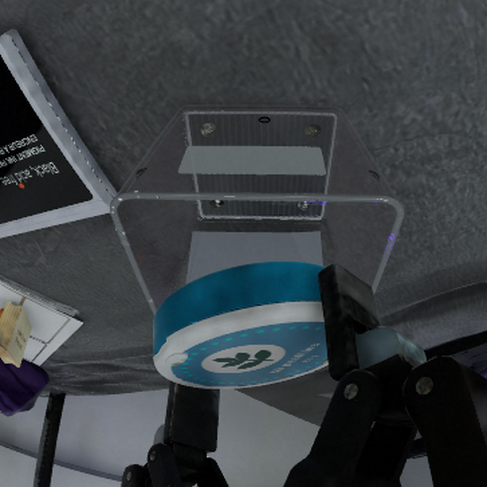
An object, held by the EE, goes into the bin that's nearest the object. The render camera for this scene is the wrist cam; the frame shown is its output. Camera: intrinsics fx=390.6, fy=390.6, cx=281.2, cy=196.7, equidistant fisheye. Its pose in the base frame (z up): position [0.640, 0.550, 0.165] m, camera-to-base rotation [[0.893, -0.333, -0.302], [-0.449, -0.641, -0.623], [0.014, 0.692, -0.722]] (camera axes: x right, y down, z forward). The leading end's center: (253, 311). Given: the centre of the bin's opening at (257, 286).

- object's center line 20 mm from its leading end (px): (263, 359)
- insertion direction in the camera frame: [-0.01, -0.69, 0.72]
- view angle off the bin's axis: 57°
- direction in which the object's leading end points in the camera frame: [-0.21, -0.73, 0.65]
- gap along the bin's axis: 12.1 mm
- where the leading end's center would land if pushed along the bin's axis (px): (254, 285)
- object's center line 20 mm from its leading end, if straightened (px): (252, 358)

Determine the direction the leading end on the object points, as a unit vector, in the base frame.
[-0.14, 0.16, -0.98]

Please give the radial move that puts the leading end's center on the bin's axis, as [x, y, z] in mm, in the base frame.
[0.7, -0.9, 0.0]

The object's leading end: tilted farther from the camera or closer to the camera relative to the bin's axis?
closer

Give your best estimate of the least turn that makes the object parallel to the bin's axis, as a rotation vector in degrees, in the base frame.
[-9, -8, 0]

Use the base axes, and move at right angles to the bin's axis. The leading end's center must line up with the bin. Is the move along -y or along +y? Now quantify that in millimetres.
-y, 0.9 mm

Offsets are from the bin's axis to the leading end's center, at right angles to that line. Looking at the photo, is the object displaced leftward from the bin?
Yes

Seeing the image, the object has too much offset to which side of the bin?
The left

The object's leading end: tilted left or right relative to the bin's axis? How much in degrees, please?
left, 12°

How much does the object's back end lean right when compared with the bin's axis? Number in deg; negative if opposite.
12
